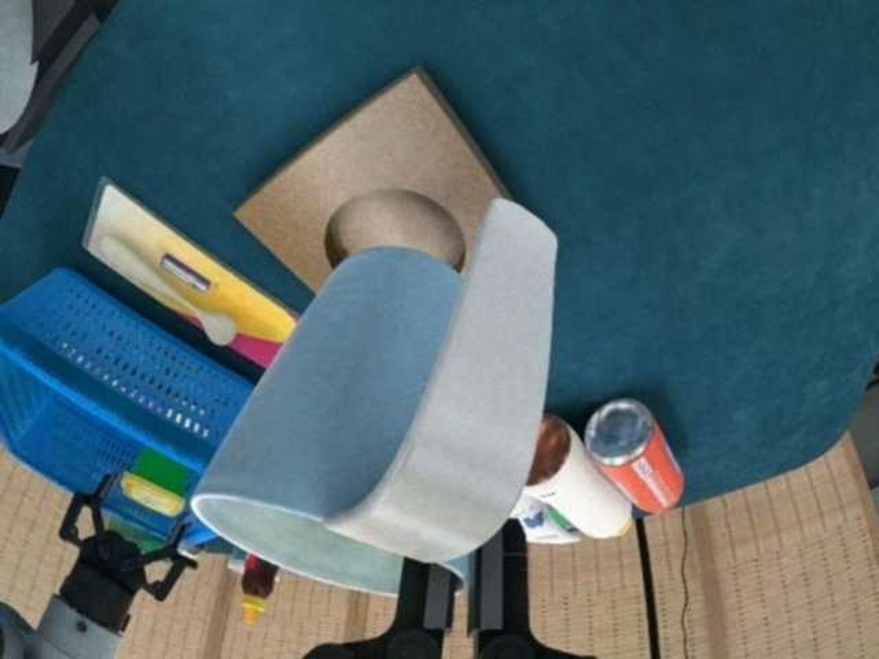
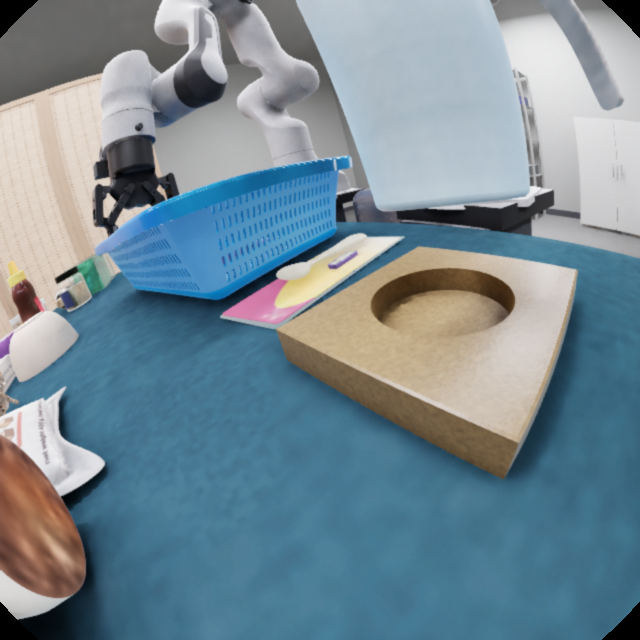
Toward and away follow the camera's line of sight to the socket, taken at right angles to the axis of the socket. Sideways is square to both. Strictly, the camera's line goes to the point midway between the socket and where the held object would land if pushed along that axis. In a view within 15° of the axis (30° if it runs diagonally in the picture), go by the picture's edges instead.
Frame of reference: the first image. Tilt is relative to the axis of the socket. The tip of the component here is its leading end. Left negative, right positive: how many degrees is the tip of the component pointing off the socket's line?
5.9°
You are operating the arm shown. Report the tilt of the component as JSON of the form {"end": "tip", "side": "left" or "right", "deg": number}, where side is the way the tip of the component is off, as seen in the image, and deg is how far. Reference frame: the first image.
{"end": "tip", "side": "right", "deg": 5.9}
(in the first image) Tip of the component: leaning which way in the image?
Right
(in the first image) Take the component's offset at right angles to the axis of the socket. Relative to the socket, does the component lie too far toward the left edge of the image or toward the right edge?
It lies too far toward the right edge.
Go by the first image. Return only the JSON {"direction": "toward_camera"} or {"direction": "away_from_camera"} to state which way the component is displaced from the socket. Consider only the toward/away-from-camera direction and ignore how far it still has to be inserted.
{"direction": "toward_camera"}
